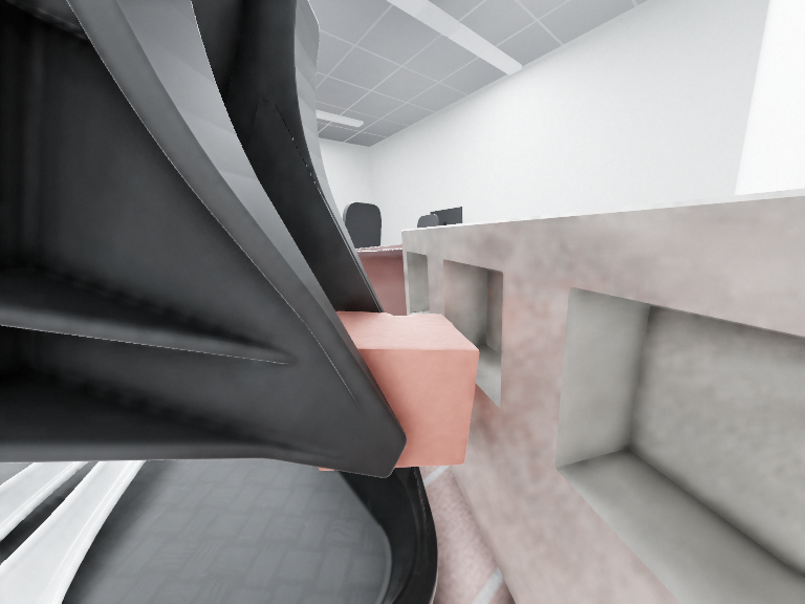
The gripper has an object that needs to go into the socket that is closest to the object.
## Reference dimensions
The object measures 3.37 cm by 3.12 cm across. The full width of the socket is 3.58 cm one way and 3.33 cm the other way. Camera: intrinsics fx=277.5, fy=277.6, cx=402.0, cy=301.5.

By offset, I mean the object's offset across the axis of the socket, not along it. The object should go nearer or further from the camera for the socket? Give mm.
Nearer, 7.9 mm.
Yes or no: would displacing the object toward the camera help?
Yes
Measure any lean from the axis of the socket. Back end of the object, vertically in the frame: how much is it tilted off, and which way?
10°, up
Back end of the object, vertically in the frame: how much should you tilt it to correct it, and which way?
10°, down
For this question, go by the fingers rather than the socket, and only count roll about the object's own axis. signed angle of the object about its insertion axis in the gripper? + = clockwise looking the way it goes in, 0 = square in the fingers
-5°
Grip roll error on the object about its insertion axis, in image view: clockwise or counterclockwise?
counterclockwise
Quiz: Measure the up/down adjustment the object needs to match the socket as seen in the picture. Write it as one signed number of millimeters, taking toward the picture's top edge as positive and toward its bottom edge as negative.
+15.2 mm
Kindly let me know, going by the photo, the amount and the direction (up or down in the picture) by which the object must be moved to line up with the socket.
Up, 15.2 mm
